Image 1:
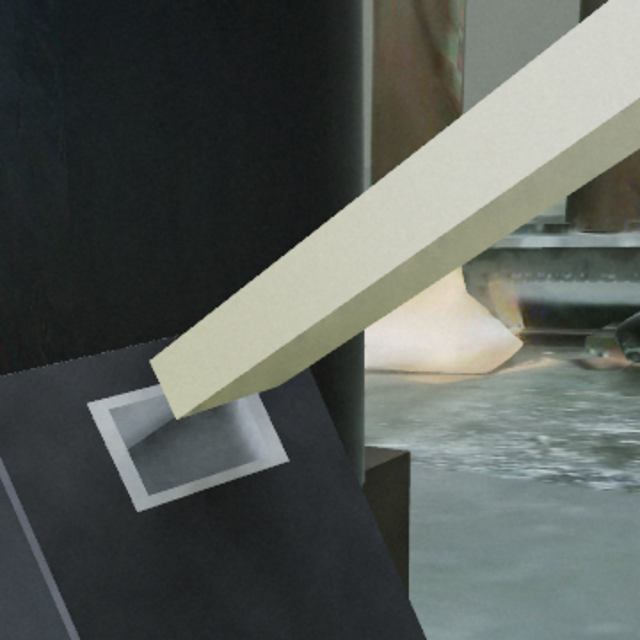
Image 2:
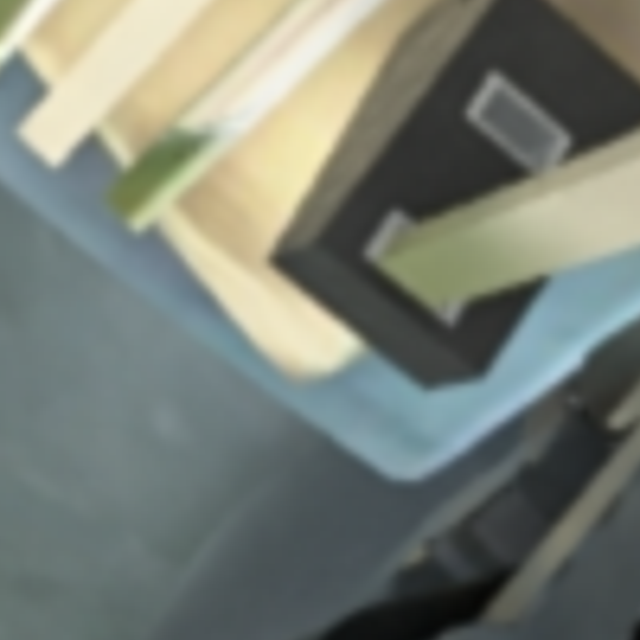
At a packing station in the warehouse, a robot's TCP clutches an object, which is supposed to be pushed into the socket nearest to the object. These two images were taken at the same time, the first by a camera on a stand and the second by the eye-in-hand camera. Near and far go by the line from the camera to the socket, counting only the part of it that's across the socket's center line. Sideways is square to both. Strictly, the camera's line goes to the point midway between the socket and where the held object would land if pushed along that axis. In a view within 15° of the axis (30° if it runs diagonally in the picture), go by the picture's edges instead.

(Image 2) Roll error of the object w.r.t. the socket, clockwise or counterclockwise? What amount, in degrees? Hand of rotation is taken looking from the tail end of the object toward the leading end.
counterclockwise, 1.5 degrees
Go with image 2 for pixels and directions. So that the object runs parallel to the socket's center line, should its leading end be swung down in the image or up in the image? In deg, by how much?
up, 0.1 degrees
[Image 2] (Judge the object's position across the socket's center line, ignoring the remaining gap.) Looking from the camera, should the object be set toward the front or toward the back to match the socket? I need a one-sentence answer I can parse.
It should be set toward the back.
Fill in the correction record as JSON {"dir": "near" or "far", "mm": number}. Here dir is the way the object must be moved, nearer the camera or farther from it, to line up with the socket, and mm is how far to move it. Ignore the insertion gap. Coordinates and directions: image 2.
{"dir": "far", "mm": 4.6}
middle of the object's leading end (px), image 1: [214, 375]
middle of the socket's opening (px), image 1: [193, 433]
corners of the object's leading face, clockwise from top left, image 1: [147, 362], [251, 333], [276, 387], [174, 420]
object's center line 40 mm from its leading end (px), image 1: [540, 141]
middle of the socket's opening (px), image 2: [422, 266]
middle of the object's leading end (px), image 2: [410, 273]
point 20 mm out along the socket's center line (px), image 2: [465, 251]
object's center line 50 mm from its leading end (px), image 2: [527, 231]
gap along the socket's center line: 3.8 mm
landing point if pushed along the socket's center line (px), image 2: [402, 276]
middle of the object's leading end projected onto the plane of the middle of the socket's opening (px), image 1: [192, 391]
